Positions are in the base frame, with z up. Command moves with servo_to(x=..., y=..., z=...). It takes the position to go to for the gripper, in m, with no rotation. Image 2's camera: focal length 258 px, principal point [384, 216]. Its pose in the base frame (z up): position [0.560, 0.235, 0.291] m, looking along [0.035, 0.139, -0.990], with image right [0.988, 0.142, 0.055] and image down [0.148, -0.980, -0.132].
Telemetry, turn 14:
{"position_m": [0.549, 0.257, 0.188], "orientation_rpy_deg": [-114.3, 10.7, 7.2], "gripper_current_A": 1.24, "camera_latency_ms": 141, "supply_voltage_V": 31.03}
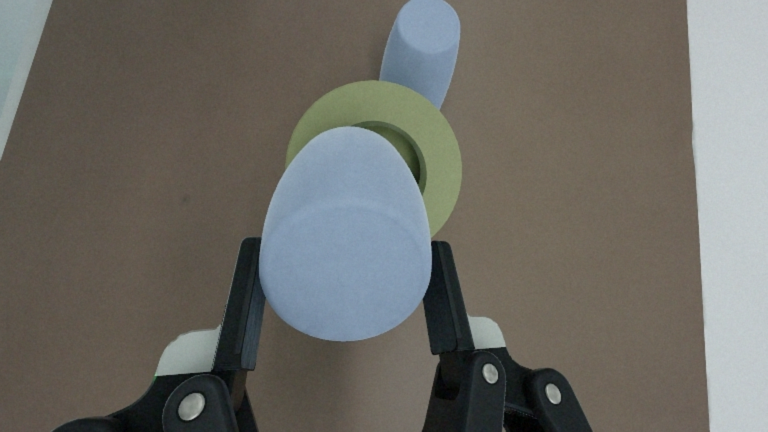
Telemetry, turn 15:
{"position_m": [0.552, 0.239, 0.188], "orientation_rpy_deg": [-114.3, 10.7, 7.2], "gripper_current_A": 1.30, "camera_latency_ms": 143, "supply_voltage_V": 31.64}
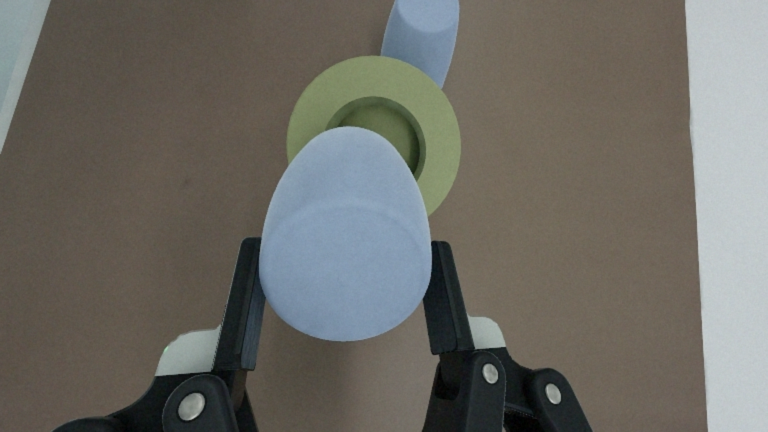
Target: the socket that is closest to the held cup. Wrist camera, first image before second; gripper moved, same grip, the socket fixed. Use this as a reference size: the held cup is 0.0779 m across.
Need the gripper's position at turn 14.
[0.549, 0.257, 0.188]
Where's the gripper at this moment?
[0.552, 0.239, 0.188]
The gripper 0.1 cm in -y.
servo_to(x=0.552, y=0.238, z=0.188)
